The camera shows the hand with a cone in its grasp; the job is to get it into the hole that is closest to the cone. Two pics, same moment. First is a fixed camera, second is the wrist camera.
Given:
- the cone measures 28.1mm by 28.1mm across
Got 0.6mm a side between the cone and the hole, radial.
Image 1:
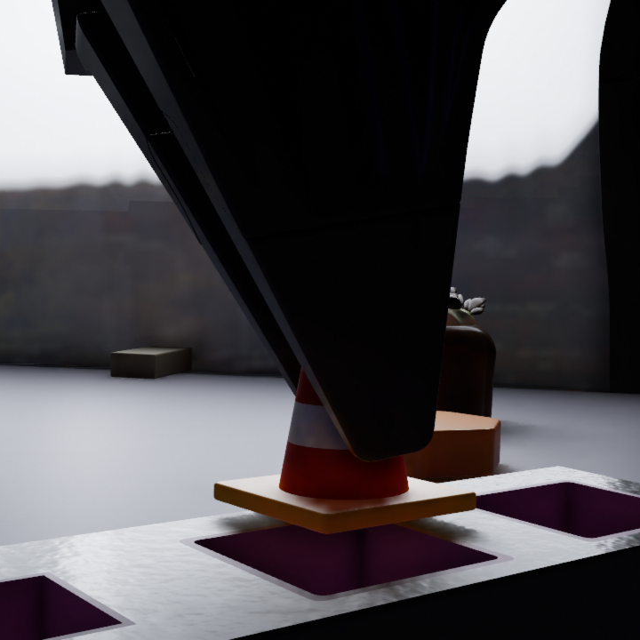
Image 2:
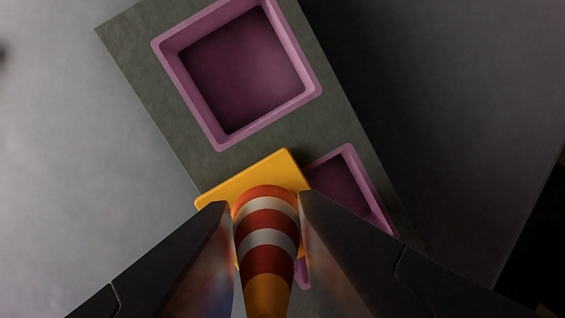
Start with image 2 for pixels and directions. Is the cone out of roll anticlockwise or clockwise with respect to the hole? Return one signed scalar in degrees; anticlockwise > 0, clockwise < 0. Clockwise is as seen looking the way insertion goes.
+1

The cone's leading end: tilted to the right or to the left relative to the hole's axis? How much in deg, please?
Right, 1 deg

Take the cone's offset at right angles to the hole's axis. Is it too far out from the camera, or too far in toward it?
Too far in toward the camera, 6.3 mm.
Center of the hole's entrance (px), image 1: (344, 549)
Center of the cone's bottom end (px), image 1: (343, 504)
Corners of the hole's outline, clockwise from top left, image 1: (190, 541), (362, 514), (502, 557), (320, 597)
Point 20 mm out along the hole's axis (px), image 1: (348, 398)
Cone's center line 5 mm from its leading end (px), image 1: (344, 470)
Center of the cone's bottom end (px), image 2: (267, 216)
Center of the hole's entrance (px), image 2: (325, 219)
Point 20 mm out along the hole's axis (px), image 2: (341, 251)
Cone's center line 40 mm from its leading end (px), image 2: (266, 306)
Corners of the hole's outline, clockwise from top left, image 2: (253, 201), (347, 148), (394, 236), (305, 285)
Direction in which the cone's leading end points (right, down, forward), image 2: [-0.04, -0.19, 0.98]
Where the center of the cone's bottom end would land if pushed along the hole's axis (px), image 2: (267, 213)
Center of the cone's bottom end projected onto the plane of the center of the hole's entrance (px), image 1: (343, 520)
